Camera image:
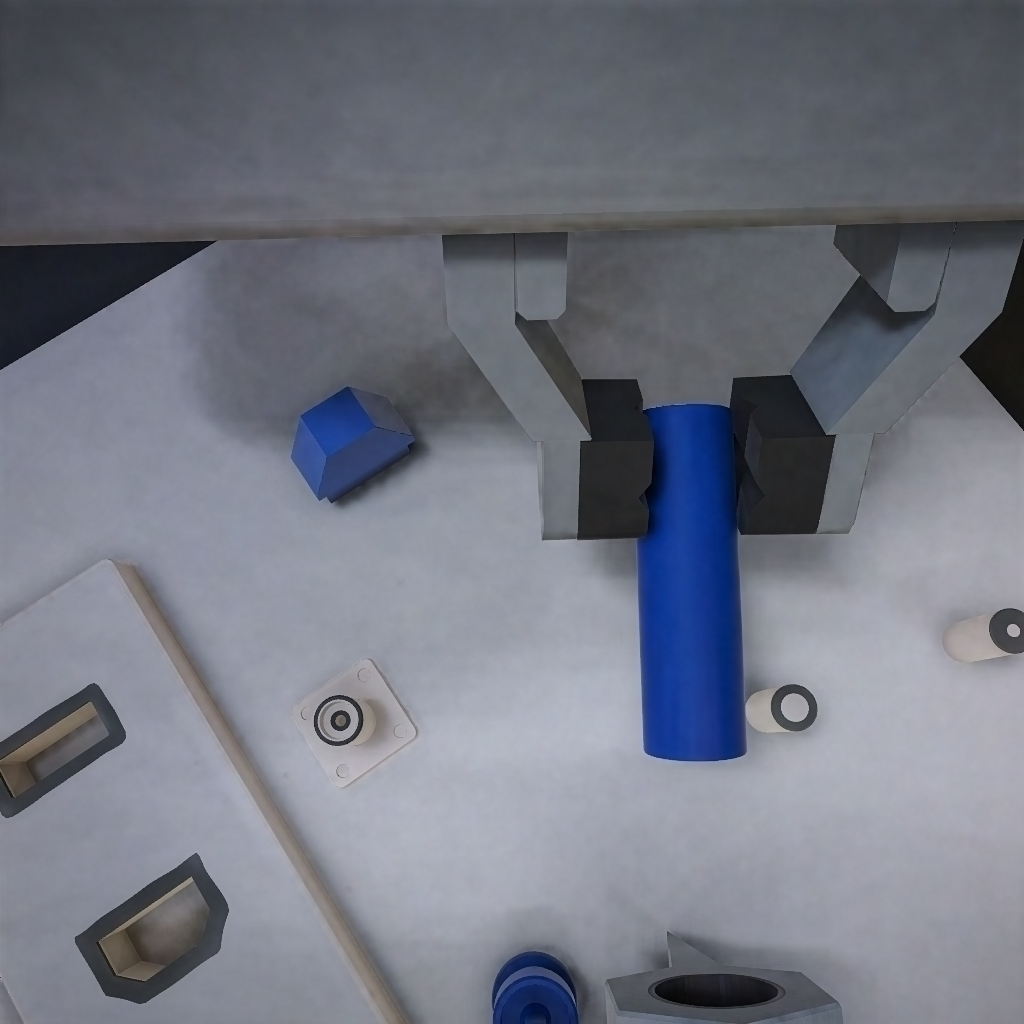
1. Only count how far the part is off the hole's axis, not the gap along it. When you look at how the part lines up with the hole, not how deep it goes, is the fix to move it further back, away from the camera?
No
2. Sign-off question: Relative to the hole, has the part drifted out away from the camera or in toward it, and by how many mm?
Out away from the camera, 2.1 mm
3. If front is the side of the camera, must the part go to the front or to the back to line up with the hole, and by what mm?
To the front, 2.1 mm.
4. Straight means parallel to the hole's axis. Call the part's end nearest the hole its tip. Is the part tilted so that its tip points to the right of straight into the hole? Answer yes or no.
no
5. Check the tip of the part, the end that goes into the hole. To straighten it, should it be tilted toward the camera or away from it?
Toward the camera
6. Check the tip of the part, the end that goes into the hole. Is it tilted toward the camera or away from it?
Away from it
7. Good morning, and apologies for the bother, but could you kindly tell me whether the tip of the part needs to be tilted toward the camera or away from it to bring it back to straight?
Toward
